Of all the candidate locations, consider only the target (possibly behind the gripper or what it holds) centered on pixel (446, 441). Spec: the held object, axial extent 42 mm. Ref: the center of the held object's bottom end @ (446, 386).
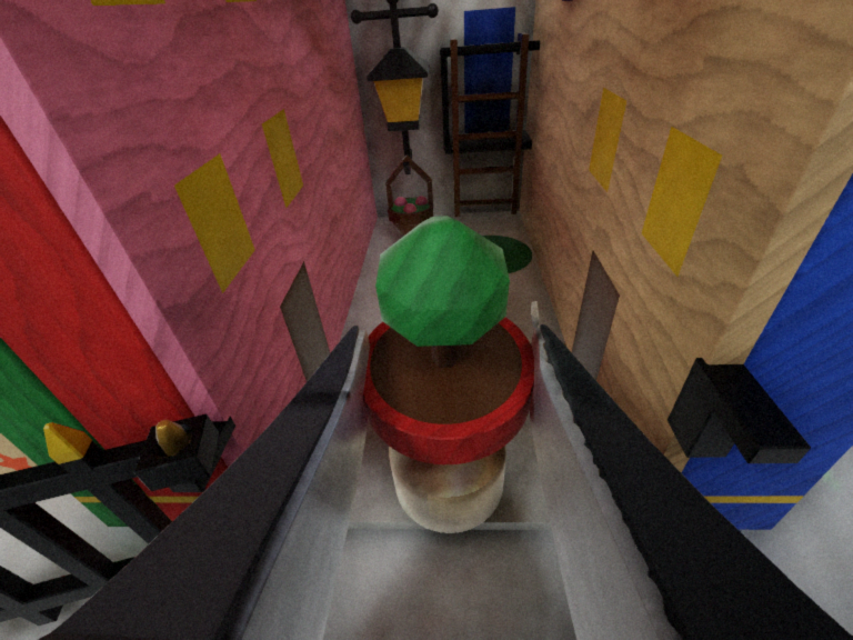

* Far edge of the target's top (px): (444, 397)
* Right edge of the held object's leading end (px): (529, 383)
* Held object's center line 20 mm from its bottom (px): (443, 324)
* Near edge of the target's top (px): (449, 497)
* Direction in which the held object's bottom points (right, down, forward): [0.06, 0.72, 0.69]
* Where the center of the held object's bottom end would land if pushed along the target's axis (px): (448, 436)
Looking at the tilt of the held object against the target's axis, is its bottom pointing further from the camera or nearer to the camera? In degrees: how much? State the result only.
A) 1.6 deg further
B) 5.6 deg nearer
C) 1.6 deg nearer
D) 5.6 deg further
D
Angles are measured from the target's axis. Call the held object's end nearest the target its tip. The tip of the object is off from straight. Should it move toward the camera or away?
toward
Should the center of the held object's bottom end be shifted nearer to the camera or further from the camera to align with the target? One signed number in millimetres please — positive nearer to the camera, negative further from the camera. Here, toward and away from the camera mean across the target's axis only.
2
